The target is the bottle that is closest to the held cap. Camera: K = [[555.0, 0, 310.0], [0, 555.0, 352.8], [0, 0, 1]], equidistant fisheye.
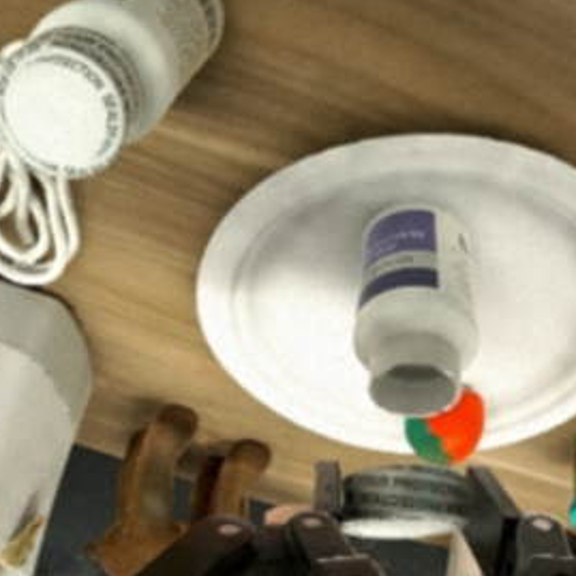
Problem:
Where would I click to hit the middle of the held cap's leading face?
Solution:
(402, 480)
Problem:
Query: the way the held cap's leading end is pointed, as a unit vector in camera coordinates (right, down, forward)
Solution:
[0.03, -0.89, 0.46]
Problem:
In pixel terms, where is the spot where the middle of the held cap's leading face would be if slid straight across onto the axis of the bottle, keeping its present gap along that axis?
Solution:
(411, 481)
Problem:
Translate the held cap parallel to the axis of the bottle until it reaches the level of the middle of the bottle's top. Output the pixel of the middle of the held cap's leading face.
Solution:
(406, 391)
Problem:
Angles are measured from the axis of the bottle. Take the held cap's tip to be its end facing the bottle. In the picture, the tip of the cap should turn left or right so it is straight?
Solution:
right
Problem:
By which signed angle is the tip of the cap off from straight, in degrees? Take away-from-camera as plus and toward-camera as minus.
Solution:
-12°
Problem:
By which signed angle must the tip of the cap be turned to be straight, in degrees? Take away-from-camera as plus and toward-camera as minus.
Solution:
+12°
